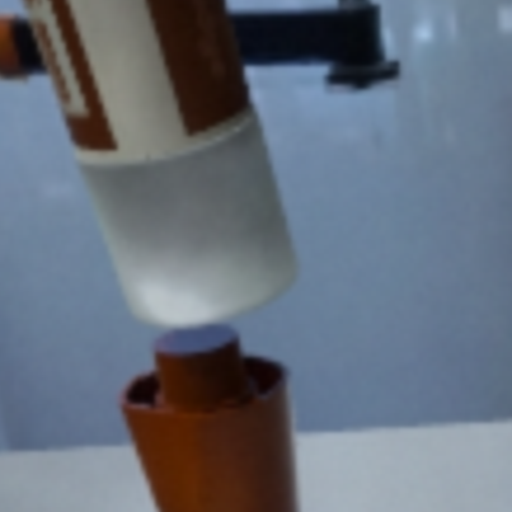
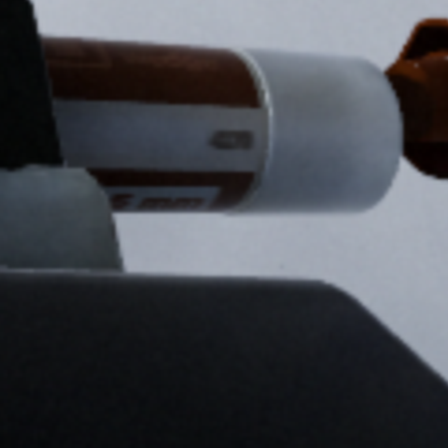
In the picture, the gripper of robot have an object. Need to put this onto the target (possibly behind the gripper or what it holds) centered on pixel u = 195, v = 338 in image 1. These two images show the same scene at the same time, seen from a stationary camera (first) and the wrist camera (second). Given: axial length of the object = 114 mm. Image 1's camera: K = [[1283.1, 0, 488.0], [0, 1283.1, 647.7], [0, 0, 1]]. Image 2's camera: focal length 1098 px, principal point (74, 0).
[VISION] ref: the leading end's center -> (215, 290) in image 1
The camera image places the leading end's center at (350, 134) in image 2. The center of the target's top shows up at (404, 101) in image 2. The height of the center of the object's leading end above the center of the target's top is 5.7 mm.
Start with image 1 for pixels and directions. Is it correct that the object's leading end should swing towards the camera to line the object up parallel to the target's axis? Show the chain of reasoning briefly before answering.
If it were straight, the object would be seen about 73° from end-on
It's seen about 69° from end-on
Its tail end leans 73 - 69 = 4° towards the camera, so its leading end points away from the camera
Answer: Yes

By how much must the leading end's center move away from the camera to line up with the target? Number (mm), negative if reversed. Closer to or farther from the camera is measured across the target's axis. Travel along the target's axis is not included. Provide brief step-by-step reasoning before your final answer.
Image 1: leading end at (215, 290), target at (195, 338)
Image 2: leading end at (350, 134), target at (404, 101)
Let g be the gap along the axis, d the offset away from image 1's camera, and s the offset to the right in image 1
s ≈ 3.1 mm
In image 1 it looks 4.5 mm out along the axis: 0.95 g + 0.31 d = 4.5
In image 2 it looks 6.2 mm out along the axis: 0.71 g - 0.7 d - 0.01 s = 6.2
Solving: g = 5.7 mm, d = -3.1 mm
Answer: +3.1

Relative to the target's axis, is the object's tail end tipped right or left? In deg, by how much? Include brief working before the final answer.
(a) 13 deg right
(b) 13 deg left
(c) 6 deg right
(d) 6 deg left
Leading end at (215, 290)
20 mm back along its center line: (153, 89)
If it were straight, that would be at (174, 82)
The difference has a component of 22.2 px left
At about 10.75 px/mm, that's 22.2 / 10.75 = 2.1 mm
Its tail end leans asin(2.1 / 20) = 6° that way, so its leading end points right
Answer: d
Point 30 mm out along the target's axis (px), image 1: (130, 33)
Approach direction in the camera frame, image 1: [0.08, 0.83, 0.55]
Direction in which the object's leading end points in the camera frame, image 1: [0.16, 0.77, 0.62]
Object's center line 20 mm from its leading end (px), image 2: (195, 128)
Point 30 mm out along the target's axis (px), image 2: (182, 118)
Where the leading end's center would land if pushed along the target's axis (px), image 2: (388, 130)
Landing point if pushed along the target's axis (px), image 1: (226, 343)
